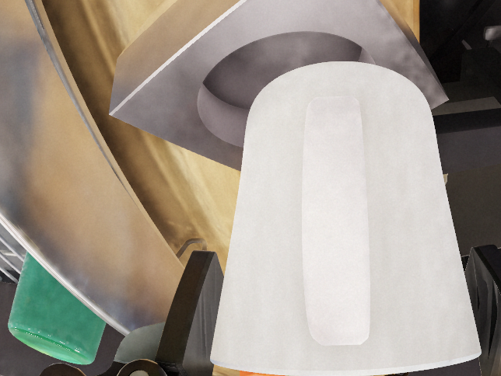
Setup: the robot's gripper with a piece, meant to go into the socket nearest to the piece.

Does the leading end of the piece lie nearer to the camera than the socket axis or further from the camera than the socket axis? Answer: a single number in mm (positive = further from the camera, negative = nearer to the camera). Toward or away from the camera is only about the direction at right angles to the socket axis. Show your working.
Leading end at (339, 116), socket at (290, 101)
Gap along the axis ≈ 9.3 mm
Pushed straight in, it lands at (333, 96)
Its miss has a component of 7.0 px further from the camera
Scale that way ≈ 1.63 px/mm
Offset = 7.0 / 1.63 = 4.3 mm
Answer: 4.3

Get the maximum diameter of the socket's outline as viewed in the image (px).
184

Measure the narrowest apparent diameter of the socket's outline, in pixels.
114

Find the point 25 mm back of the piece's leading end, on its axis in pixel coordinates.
(341, 180)

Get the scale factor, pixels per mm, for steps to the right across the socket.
2.8
